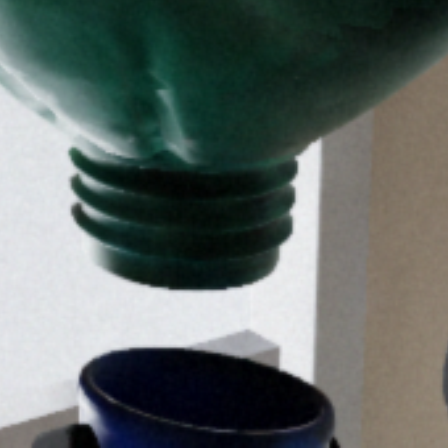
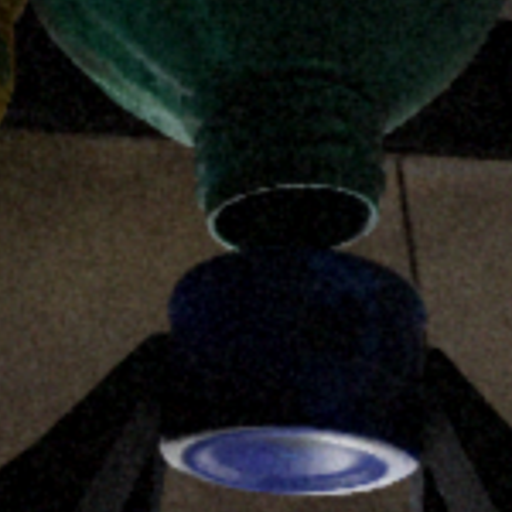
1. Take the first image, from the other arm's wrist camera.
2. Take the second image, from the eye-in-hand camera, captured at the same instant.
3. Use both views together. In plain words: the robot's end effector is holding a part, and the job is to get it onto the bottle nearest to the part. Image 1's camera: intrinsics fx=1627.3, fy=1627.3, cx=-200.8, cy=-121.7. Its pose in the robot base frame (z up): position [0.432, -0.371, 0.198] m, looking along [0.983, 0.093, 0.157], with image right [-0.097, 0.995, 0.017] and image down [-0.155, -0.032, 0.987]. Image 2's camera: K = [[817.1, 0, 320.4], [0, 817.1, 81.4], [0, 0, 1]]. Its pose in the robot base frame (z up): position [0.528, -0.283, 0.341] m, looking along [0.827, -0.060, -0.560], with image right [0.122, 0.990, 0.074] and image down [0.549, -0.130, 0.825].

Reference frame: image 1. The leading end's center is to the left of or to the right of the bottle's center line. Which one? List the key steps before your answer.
Leading end at [204, 388], bottle at [179, 253]
Gap along the axis ≈ 16.1 mm
Pushed straight on, it lands at [207, 276]
Its miss has a component of 28.2 px to the right
Scale that way ≈ 7.44 px/mm
Offset = 28.2 / 7.44 = 3.8 mm
Final answer: Right
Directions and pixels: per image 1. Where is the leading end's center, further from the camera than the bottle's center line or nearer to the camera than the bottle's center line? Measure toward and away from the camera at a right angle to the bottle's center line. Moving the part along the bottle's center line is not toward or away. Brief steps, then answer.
Image 1: leading end at [204, 388], bottle at [179, 253]
Image 2: leading end at [298, 305], bottle at [293, 222]
Let g be the gap along the axis, d the offset away from image 1's camera, and s the offset to the right in image 1
s ≈ 3.8 mm
In image 1 it looks 17.9 mm out along the axis: 0.93 g - 0.37 d = 17.9
In image 2 it looks 11.1 mm out along the axis: 0.91 g + 0.37 d - 0.19 s = 11.1
Solving: g = 16.2 mm, d = -7.8 mm
Final answer: Nearer
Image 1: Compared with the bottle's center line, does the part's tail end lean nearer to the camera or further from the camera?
Nearer
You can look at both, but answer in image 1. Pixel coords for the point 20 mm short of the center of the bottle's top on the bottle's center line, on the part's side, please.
[176, 385]
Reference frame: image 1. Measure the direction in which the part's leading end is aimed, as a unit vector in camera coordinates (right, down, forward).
[0.07, -1.00, -0.04]
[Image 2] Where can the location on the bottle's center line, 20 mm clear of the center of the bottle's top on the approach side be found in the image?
[301, 352]
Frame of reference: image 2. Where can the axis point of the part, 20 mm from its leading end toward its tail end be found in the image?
[289, 461]
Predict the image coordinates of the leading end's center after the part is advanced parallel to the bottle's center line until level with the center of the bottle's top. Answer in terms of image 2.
[291, 198]
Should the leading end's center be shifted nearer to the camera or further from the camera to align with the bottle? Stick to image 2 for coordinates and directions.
Further
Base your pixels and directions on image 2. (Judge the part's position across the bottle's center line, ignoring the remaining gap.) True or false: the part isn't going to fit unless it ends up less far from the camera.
False
